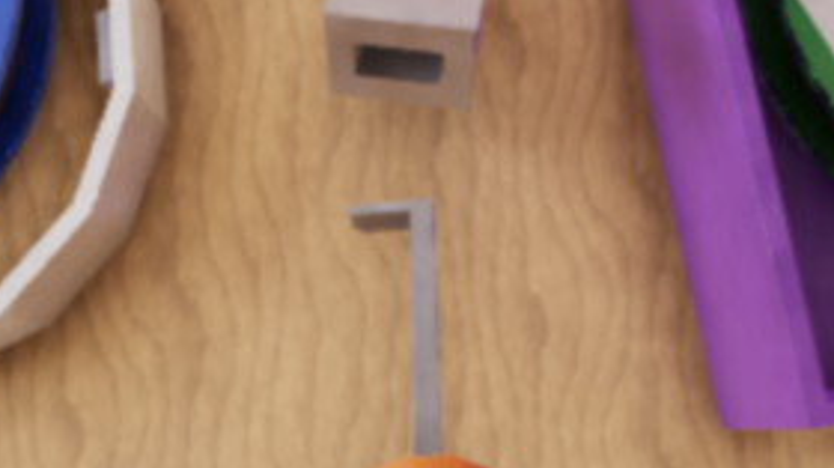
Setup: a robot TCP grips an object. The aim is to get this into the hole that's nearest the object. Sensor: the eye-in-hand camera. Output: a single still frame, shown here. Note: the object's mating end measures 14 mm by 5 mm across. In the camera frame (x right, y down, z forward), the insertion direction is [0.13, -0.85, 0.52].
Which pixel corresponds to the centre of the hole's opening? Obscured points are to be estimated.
[398, 64]
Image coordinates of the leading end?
[391, 210]
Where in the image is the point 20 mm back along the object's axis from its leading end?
[392, 308]
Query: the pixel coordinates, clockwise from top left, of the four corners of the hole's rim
[353, 43], [443, 53], [442, 85], [354, 75]
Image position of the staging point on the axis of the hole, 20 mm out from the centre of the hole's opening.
[380, 144]
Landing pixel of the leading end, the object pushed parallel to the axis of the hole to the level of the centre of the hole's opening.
[418, 76]
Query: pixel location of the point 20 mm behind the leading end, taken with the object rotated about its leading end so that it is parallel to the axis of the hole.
[372, 307]
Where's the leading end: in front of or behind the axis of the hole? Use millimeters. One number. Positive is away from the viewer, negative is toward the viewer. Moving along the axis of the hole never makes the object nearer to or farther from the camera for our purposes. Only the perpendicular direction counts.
1.7
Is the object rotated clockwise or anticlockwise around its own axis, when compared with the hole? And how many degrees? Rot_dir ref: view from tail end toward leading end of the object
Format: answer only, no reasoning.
5.4 degrees anticlockwise
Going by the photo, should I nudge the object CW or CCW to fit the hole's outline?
Nudge it 5.4° CW.
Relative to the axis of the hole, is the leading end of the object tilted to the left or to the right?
Left
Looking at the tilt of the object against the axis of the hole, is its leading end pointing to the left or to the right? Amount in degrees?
9.1 degrees left
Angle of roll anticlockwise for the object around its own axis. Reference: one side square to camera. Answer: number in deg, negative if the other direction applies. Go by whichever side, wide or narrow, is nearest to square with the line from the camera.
5.4
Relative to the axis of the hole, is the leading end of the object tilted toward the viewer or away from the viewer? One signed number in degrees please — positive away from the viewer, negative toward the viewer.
1.9
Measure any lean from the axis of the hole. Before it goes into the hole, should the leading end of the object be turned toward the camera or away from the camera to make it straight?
toward
